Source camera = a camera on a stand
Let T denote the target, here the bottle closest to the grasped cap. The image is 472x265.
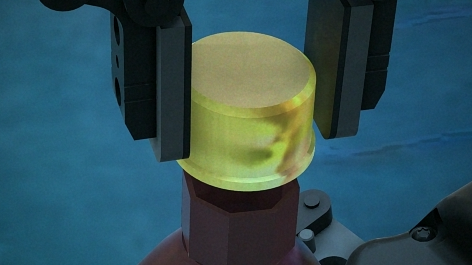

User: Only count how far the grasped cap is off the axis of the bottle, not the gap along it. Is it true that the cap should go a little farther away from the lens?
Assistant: No
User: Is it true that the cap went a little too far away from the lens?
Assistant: Yes
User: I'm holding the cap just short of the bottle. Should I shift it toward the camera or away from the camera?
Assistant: I should shift it toward the camera.
